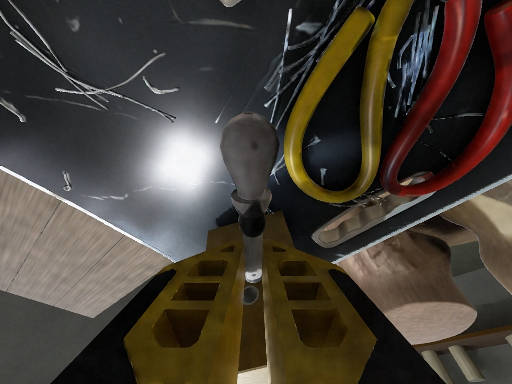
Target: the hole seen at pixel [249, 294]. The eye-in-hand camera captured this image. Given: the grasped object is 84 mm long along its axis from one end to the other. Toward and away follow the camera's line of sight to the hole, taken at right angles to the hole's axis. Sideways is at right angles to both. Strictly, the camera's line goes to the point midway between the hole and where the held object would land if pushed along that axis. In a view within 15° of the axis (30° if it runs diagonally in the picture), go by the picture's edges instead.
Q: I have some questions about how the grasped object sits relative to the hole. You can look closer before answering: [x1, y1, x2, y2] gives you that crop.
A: [220, 220, 320, 320]
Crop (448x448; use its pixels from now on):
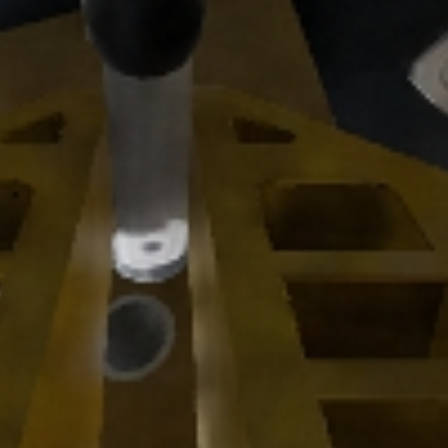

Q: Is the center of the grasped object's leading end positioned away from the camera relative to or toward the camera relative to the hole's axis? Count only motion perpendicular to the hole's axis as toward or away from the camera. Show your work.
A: Leading end at (152, 266), hole at (131, 335)
Gap along the axis ≈ 18.3 mm
Pushed straight in, it lands at (189, 340)
Its miss has a component of 36.8 px toward the camera
Scale that way ≈ 7.32 px/mm
Offset = 36.8 / 7.32 = 5.0 mm
Final answer: toward

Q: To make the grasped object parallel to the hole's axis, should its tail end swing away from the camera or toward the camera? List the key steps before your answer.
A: Leading end at (152, 266)
30 mm back along its center line: (149, 101)
If it were straight, that would be at (72, 106)
The difference has a component of 29.3 px toward the camera
At about 7.76 px/mm, that's 29.3 / 7.76 = 3.8 mm
Its tail end leans asin(3.8 / 30) = 7° that way, so its leading end points away from the camera
Final answer: away

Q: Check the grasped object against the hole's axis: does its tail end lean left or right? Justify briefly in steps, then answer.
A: Leading end at (152, 266)
30 mm back along its center line: (149, 101)
If it were straight, that would be at (72, 106)
The difference has a component of 68.3 px right
At about 10.44 px/mm, that's 68.3 / 10.44 = 6.5 mm
Its tail end leans asin(6.5 / 30) = 13° that way, so its leading end points left
Final answer: right

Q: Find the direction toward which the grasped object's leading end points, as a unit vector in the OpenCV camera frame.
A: [0.00, 0.80, 0.60]

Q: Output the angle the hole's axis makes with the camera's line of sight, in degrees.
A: 30°

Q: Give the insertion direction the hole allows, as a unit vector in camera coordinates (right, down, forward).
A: [0.25, 0.78, 0.57]
